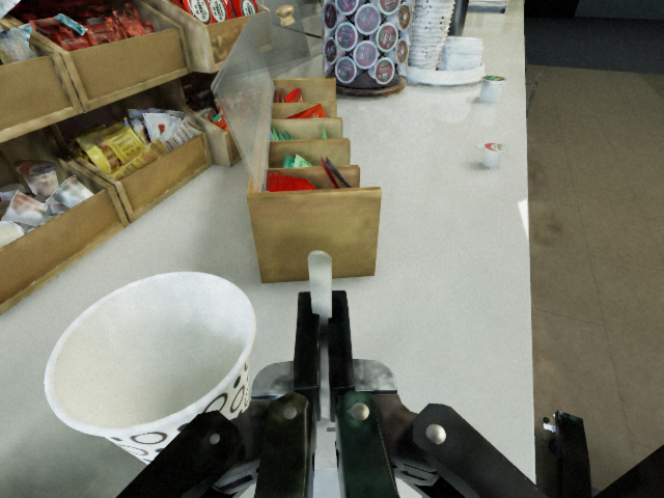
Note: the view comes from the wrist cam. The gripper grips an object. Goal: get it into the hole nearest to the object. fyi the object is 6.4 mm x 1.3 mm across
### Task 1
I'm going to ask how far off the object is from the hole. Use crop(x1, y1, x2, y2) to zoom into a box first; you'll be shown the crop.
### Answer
crop(300, 370, 410, 480)
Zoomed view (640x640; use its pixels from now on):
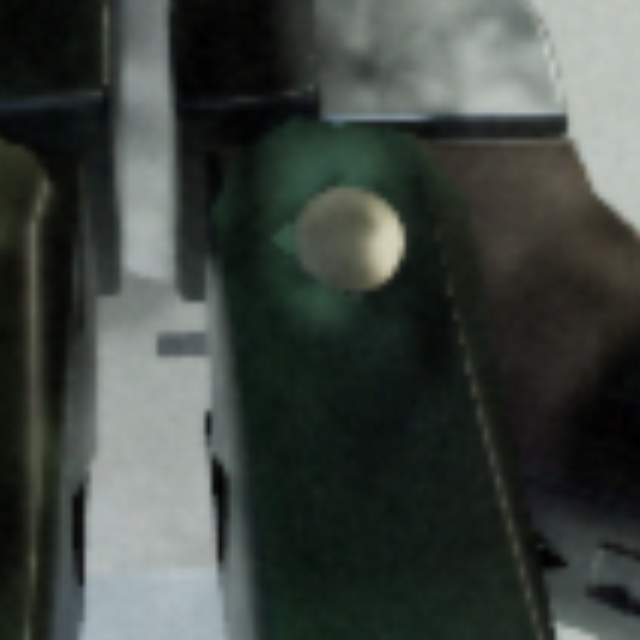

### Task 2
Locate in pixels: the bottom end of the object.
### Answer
(156, 272)

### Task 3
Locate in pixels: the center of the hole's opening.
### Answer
(196, 344)

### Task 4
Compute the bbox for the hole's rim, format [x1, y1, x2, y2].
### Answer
[156, 330, 236, 358]

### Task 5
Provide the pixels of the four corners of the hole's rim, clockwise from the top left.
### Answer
(156, 334), (234, 330), (236, 354), (156, 358)

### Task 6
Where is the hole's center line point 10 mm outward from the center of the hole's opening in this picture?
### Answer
(195, 290)

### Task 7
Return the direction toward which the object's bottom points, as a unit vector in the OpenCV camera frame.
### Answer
[0.00, 0.65, 0.76]

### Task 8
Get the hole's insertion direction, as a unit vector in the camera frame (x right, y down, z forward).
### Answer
[0.00, 0.78, 0.62]

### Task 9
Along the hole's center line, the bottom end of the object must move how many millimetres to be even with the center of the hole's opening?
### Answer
0.6 mm

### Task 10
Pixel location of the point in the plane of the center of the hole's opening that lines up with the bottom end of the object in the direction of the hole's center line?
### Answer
(156, 276)

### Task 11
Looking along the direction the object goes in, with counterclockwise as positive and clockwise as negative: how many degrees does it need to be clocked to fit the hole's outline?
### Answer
14.8°

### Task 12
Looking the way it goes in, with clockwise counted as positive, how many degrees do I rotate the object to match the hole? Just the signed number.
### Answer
-14.8

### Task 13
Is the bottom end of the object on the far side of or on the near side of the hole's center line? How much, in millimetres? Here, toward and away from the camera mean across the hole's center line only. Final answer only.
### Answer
6.5 mm to the far side

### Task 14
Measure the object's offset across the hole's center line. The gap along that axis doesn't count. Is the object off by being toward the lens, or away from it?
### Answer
Away from the lens, 6.5 mm.

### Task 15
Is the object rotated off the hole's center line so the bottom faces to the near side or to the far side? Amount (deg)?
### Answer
10.8° to the far side

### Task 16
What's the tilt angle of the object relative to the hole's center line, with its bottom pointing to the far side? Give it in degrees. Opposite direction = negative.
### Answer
+10.8
